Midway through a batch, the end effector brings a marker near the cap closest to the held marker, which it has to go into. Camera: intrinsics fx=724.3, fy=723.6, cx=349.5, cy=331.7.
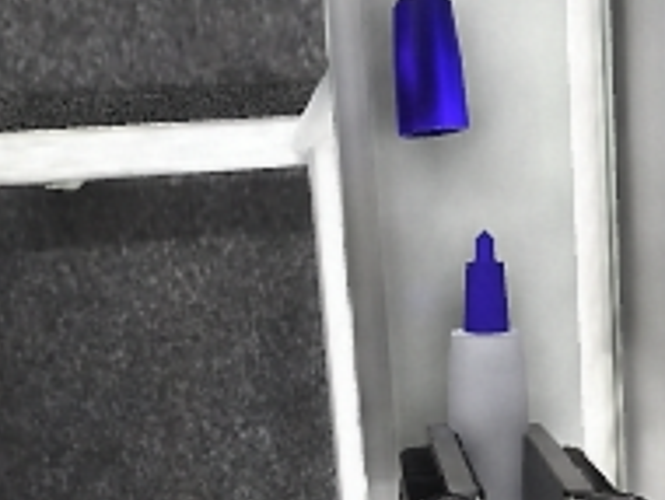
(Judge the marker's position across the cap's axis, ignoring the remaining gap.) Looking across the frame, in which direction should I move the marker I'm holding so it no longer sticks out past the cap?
To the left.
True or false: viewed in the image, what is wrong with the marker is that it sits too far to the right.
True
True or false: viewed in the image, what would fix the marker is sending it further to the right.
False
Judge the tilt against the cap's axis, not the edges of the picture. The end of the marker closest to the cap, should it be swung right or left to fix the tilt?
It should be swung left.
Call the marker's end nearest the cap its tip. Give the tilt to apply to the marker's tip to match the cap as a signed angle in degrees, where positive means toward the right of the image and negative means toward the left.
-4°
